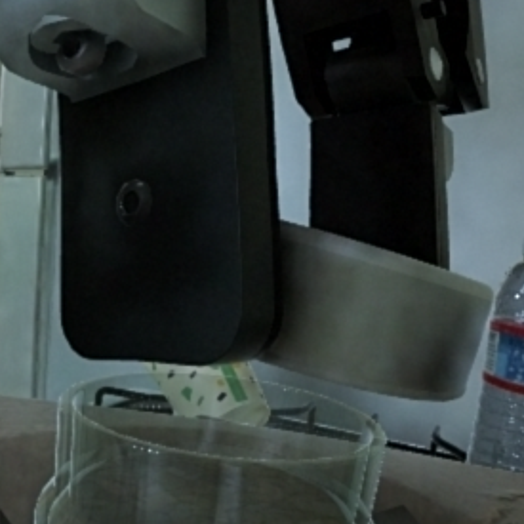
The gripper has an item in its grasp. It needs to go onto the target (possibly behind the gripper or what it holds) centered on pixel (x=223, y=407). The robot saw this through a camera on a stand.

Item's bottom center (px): [292, 332]
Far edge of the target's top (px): [234, 375]
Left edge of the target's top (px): [65, 386]
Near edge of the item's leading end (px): [296, 374]
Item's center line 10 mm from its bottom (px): [313, 253]
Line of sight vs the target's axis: 76°
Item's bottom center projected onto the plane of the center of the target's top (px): [283, 403]
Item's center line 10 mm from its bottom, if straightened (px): [301, 250]
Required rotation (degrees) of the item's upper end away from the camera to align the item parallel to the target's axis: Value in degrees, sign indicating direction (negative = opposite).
3
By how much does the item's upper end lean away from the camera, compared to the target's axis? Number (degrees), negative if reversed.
-3
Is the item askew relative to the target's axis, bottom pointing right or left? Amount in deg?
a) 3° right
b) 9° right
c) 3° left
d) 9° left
d
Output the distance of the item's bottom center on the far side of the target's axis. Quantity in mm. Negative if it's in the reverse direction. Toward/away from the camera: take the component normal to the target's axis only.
6
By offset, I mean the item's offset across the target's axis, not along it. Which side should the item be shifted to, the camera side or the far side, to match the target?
The camera side, 6 mm.
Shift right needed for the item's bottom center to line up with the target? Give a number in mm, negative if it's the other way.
-7
